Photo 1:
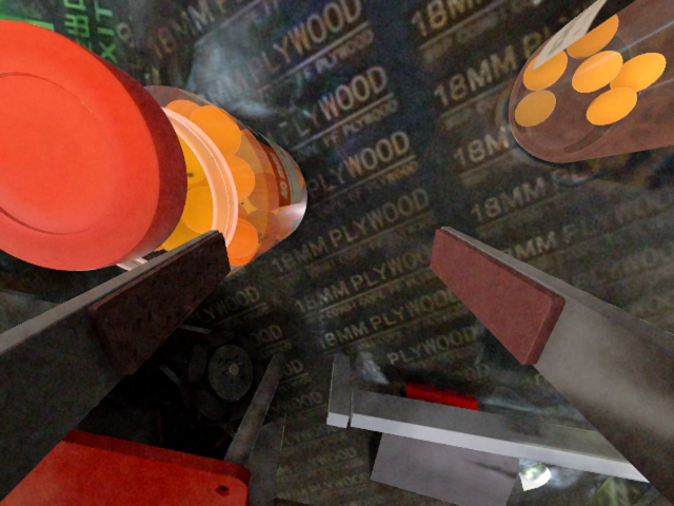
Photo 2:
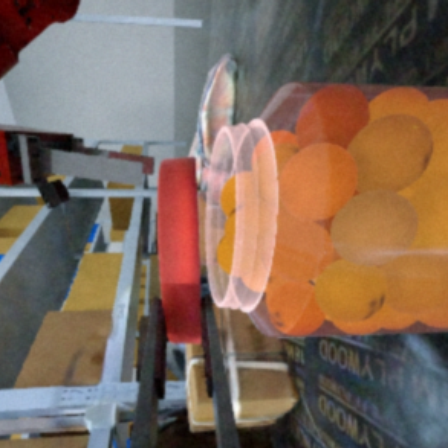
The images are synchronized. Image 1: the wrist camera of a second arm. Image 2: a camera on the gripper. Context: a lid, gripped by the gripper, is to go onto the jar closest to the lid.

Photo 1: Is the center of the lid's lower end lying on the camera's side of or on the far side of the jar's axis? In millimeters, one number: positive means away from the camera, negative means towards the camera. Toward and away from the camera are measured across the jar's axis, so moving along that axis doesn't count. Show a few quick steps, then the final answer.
Photo 1: leading end at [85, 166], jar at [135, 197]
Photo 2: leading end at [197, 254], jar at [217, 223]
Let g be the gap along the axis, d the offset away from photo 1's camera, and s the offset downward in photo 1
s ≈ -18.7 mm
In photo 1 it looks 19.3 mm out along the axis: 0.73 g + 0.69 d + 0.04 s = 19.3
In photo 2 it looks 13.4 mm out along the axis: 0.99 g - 0.17 d - 0.05 s = 13.4
Solving: g = 14.9 mm, d = 13.3 mm
So: 13.3
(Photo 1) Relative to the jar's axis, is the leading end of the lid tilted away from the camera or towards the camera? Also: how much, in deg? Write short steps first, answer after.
If it were straight, the lid would be seen about 52° from end-on
It's seen about 48° from end-on
Its tail end leans 52 - 48 = 4° towards the camera, so its leading end points away from the camera
So: Away, 4°
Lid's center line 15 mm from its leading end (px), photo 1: [54, 162]
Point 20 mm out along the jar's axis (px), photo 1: [104, 198]
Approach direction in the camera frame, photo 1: [0.07, -0.27, 0.96]
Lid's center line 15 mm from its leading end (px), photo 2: [176, 255]
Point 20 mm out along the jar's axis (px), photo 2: [189, 223]
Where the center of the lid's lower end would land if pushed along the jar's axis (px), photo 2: [218, 254]
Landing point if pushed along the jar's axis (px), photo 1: [111, 169]
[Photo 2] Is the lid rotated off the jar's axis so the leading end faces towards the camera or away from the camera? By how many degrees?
Towards, 5°
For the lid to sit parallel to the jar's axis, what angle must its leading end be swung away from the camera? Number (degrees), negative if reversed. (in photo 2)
5
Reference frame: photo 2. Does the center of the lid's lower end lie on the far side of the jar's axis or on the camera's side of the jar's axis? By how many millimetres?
Camera's side, 6.6 mm
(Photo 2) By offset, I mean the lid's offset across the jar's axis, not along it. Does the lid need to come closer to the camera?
No.
